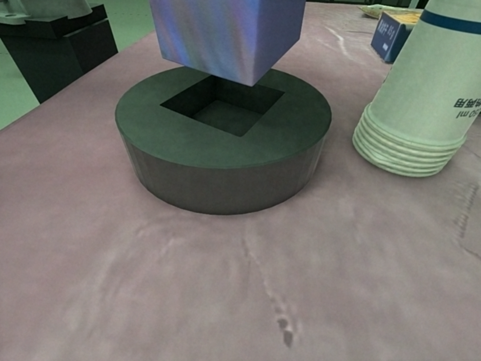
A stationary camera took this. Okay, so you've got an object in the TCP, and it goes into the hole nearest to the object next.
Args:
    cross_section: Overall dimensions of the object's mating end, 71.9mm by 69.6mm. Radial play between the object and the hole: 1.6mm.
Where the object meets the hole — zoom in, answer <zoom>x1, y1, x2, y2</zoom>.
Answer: <zoom>120, 0, 350, 230</zoom>
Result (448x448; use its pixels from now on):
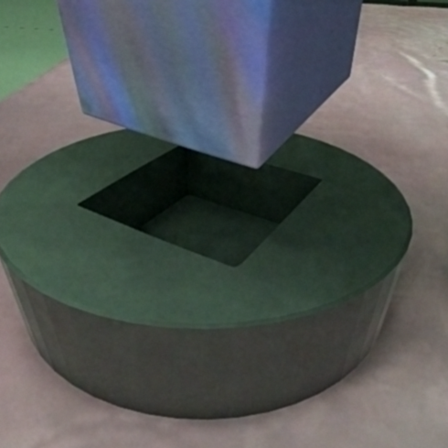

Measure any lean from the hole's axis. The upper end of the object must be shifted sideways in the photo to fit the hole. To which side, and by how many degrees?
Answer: Right, 2.8°

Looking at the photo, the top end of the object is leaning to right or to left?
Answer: left

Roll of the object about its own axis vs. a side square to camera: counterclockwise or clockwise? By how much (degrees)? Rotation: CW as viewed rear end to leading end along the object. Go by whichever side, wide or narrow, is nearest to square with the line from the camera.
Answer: 33.2° clockwise

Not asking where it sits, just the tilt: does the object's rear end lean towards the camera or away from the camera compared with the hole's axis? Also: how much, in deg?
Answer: 5.7° towards

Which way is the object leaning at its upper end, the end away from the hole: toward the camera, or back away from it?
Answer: Toward the camera

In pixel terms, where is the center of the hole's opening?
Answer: (206, 192)

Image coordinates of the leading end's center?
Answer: (221, 96)

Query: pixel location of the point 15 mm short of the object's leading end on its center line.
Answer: (220, 46)

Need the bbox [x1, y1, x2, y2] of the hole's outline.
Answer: [68, 141, 328, 268]

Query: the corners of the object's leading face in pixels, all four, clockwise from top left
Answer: (73, 115), (197, 46), (357, 79), (258, 171)

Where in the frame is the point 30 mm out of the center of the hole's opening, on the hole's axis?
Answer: (205, 110)

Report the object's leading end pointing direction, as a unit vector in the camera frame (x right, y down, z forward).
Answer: [0.02, 0.63, 0.77]

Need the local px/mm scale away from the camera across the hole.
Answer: 1.2

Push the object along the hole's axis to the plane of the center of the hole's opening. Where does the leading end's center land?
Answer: (221, 192)

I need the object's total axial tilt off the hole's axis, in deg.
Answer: 6.3

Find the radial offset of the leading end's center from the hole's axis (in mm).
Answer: 5.8
